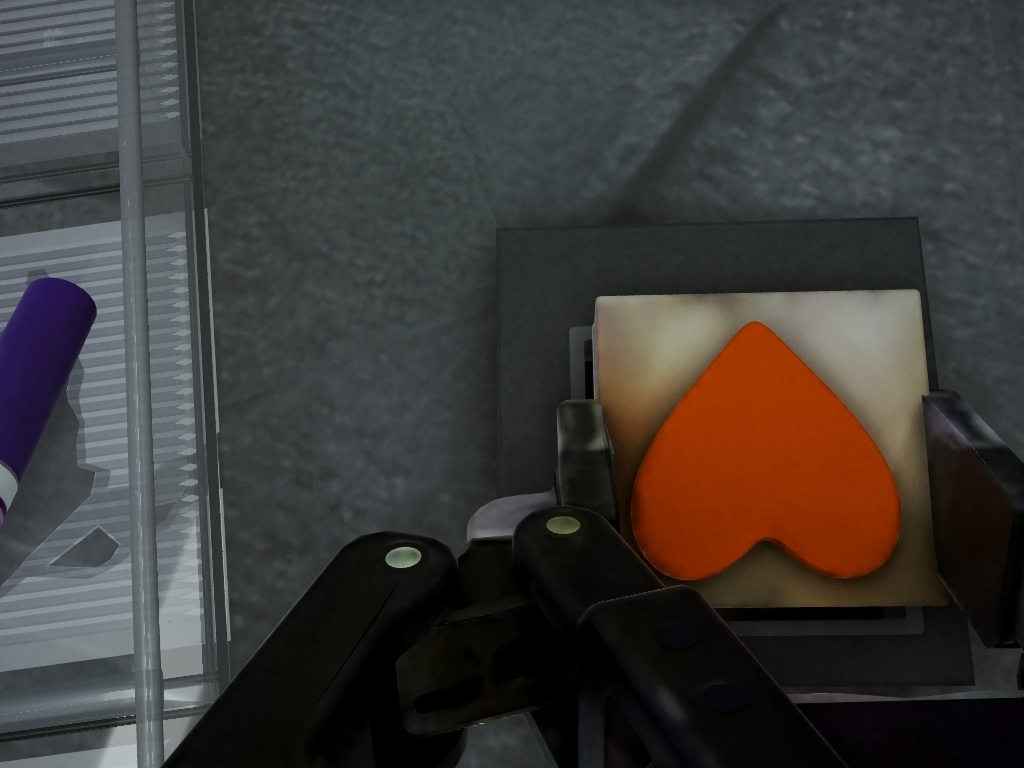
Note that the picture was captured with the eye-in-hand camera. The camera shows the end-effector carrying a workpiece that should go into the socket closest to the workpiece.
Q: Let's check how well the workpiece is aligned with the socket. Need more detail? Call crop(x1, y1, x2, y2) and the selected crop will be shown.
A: crop(514, 190, 1024, 700)
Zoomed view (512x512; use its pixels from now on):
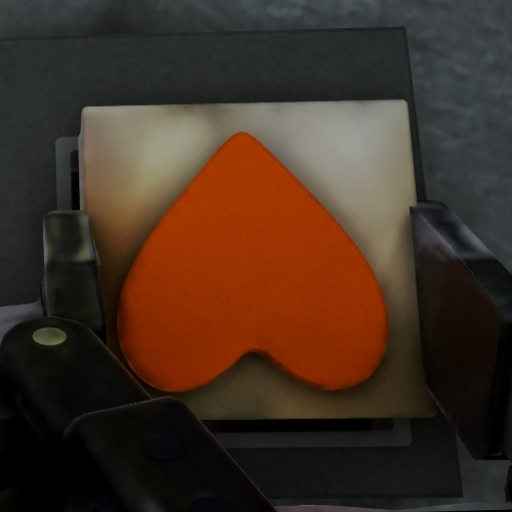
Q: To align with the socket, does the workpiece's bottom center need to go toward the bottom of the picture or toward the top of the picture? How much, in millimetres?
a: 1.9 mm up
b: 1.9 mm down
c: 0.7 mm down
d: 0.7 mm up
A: c
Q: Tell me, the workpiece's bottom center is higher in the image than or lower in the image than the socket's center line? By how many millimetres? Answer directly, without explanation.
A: Higher, 0.7 mm
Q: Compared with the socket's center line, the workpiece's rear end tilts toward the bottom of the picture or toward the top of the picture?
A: Down
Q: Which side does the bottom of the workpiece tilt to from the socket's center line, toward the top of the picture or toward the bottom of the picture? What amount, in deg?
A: Up, 3.8 degrees
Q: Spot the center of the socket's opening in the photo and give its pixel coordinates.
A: [225, 284]
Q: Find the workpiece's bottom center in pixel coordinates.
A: [232, 272]
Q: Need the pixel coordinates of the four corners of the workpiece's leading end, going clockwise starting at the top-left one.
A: [78, 136], [372, 130], [397, 417], [85, 420]
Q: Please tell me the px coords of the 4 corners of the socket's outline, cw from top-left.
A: [70, 150], [363, 143], [394, 430], [78, 434]
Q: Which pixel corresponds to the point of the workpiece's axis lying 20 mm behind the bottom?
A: [255, 253]
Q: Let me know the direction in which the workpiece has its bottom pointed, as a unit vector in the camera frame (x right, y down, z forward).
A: [0.04, 0.21, 0.98]
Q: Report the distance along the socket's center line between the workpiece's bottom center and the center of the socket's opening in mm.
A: Unclear when looking along the axis: probably 0 to 10 mm. A look from the side would help.
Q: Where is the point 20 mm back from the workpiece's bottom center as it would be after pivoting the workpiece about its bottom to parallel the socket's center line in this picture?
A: [254, 245]
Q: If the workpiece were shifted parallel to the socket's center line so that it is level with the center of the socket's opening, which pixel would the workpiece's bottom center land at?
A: [226, 280]
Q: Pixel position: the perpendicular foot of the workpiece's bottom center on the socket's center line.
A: [232, 276]
